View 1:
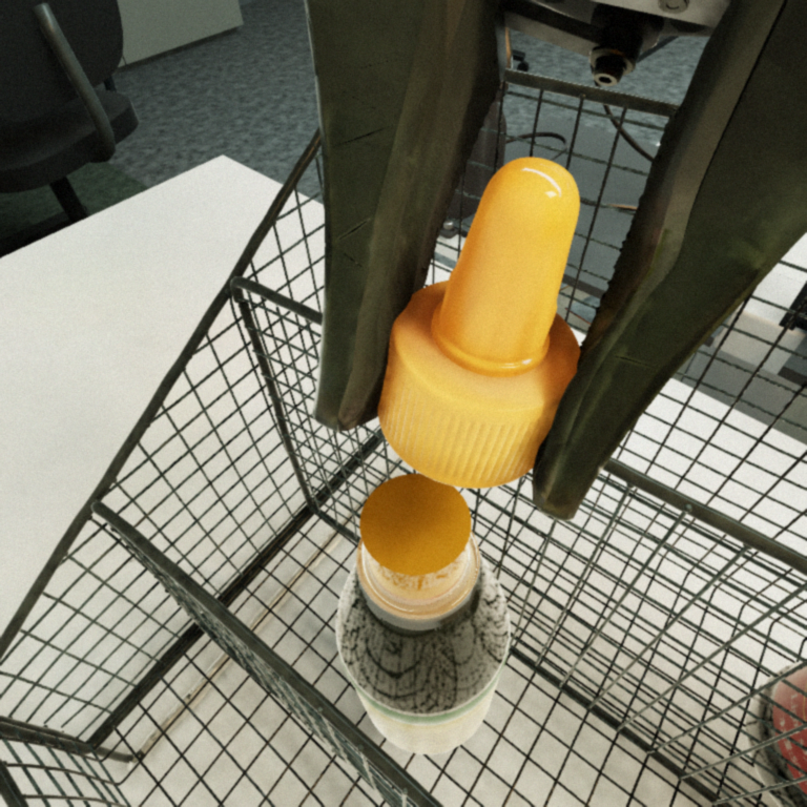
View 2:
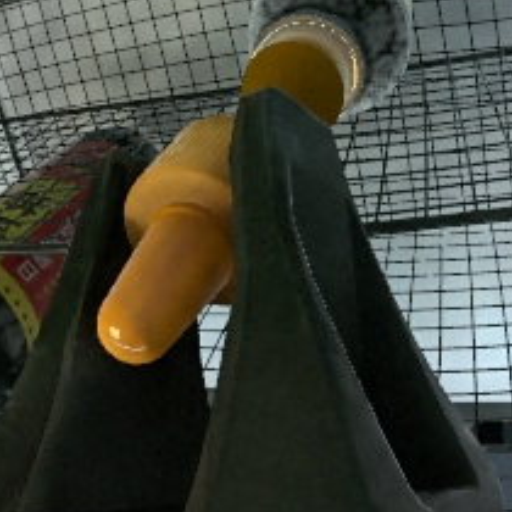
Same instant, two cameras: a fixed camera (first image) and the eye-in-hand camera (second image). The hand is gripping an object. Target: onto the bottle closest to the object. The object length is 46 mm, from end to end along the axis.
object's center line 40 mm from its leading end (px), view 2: [139, 321]
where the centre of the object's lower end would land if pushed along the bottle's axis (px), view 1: [457, 507]
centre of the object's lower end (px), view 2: [237, 186]
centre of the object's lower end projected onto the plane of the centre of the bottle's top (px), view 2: [275, 128]
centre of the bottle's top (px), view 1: [415, 520]
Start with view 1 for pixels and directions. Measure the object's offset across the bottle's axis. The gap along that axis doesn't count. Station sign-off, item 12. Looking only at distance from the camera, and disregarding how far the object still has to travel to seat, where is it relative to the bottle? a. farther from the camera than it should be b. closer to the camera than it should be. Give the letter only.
a
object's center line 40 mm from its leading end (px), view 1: [527, 215]
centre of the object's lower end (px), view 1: [463, 415]
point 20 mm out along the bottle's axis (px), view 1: [411, 473]
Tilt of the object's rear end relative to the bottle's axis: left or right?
right
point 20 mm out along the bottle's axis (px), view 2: [274, 119]
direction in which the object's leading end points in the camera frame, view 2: [0.39, -0.46, 0.80]
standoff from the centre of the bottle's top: 34 mm
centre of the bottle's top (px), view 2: [292, 92]
